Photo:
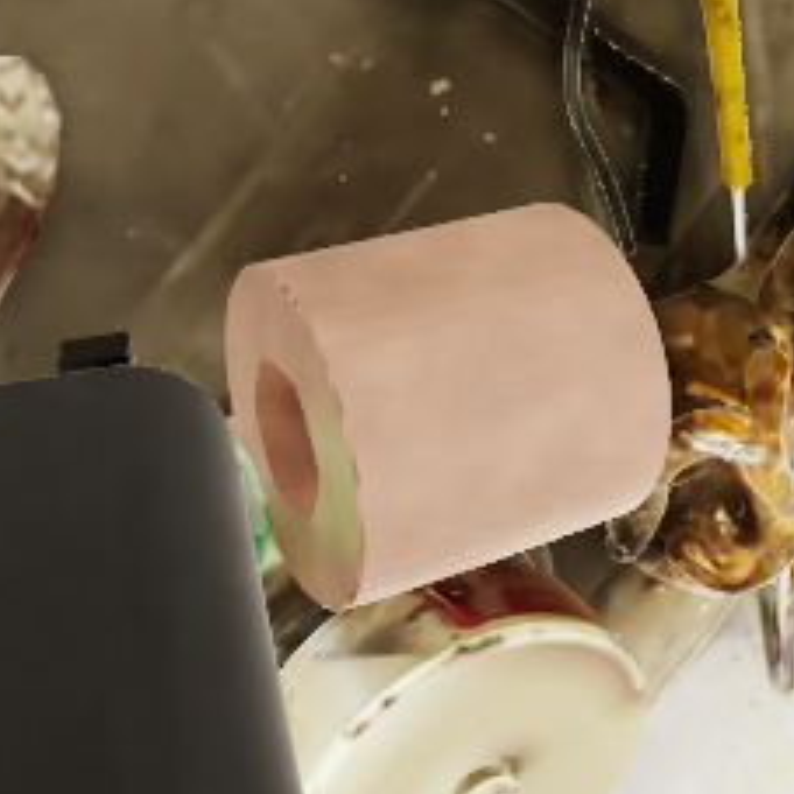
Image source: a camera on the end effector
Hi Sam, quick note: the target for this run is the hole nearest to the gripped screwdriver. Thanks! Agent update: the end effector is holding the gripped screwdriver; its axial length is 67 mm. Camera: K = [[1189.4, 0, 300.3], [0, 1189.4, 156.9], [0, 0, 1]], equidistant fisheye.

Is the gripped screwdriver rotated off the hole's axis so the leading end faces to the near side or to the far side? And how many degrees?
Near side, 4°

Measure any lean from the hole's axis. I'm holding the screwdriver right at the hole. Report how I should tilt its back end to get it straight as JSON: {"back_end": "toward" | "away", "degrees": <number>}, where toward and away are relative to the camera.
{"back_end": "toward", "degrees": 4}

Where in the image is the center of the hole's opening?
(285,440)

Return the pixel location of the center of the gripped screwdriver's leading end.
(259,495)

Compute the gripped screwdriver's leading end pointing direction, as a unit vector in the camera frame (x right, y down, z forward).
[0.93, -0.23, 0.29]

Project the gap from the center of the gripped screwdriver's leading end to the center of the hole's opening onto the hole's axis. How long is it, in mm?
6.4 mm

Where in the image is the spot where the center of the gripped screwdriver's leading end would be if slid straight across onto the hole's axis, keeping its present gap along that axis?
(251,449)

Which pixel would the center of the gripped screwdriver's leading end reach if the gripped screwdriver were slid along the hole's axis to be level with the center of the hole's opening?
(292,486)
